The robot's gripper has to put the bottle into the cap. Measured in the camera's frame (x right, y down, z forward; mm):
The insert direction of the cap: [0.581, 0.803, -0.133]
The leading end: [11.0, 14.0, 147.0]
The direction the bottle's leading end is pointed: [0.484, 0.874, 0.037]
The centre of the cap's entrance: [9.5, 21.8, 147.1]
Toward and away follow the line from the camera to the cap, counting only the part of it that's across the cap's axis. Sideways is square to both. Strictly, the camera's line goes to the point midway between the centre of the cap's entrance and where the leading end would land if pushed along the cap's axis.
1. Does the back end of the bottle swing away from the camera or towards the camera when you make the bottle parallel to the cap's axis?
away
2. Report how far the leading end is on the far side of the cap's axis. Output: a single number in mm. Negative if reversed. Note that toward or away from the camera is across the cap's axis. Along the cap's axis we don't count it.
-0.9
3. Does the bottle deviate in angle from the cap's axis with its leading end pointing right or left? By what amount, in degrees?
7° left
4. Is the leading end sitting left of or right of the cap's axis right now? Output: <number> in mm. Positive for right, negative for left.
5.8
